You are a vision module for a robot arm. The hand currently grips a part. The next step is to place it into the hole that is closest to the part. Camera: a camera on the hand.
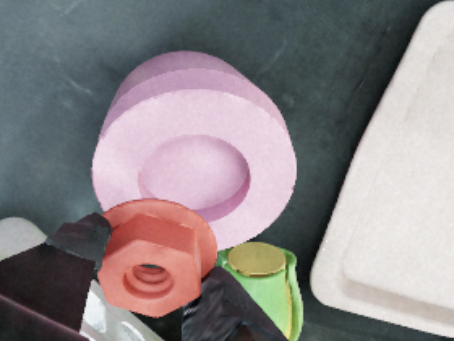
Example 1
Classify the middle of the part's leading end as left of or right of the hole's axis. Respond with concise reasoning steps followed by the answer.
Leading end at (151,249), hole at (194,182)
Gap along the axis ≈ 30.5 mm
Pushed straight in, it lands at (158,179)
Its miss has a component of 36.0 px left
Scale that way ≈ 3.2 px/mm
Offset = 36.0 / 3.2 = 11.2 mm
Answer: left

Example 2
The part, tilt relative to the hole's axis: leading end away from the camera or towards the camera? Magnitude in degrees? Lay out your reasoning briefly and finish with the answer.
Leading end at (151,249)
10 mm back along its center line: (148,274)
If it were straight, that would be at (149,276)
The difference has a component of 1.8 px towards the camera
At about 2.61 px/mm, that's 1.8 / 2.61 = 0.7 mm
Its back end leans asin(0.7 / 10) = 4° that way, so its leading end points away from the camera
Answer: away, 4 deg
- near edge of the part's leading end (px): (152,196)
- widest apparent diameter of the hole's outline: 113 px
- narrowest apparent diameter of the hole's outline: 89 px
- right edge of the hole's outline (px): (250,183)
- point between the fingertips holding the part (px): (148,256)
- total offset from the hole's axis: 11.3 mm
